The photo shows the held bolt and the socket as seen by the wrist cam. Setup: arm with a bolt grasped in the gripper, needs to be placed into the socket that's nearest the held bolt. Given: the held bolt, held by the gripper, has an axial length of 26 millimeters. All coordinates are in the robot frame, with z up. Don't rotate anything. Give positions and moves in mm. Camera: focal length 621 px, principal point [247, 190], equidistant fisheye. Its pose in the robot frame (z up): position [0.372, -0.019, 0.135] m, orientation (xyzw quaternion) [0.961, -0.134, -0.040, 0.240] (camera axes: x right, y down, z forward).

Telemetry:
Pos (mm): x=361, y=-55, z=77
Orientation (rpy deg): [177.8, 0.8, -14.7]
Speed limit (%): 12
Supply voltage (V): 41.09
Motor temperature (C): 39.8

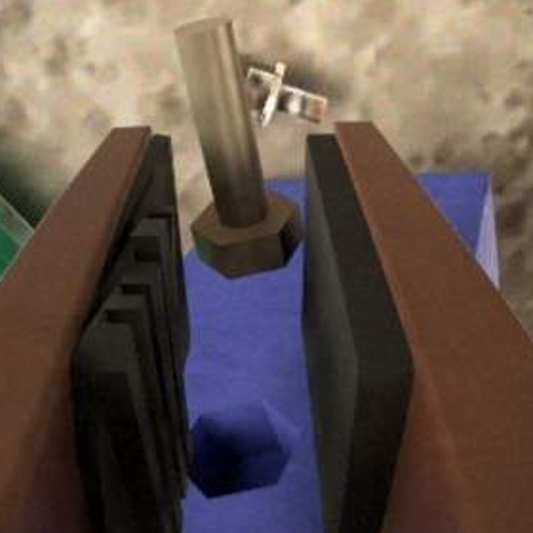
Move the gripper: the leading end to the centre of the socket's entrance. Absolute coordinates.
x=351, y=-83, z=82
